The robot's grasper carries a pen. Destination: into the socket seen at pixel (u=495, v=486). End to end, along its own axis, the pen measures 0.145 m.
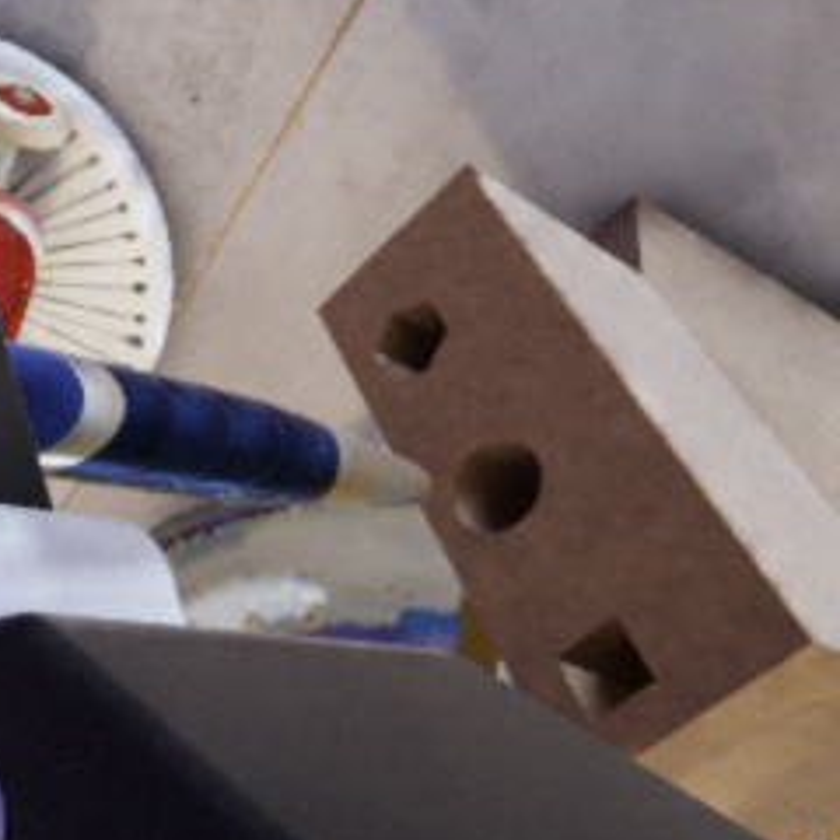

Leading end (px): x=420, y=483
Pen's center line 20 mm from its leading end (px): x=274, y=456
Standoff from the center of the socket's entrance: 33.1 mm
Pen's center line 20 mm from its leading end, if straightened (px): x=284, y=420
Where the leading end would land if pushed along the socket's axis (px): x=609, y=570
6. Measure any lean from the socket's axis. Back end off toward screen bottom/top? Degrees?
Toward screen bottom, 10.0°
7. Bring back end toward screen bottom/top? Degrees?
Toward screen top, 10.0°
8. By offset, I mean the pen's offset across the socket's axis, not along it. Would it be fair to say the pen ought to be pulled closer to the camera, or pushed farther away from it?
pushed
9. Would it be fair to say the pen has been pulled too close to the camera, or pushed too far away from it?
pulled
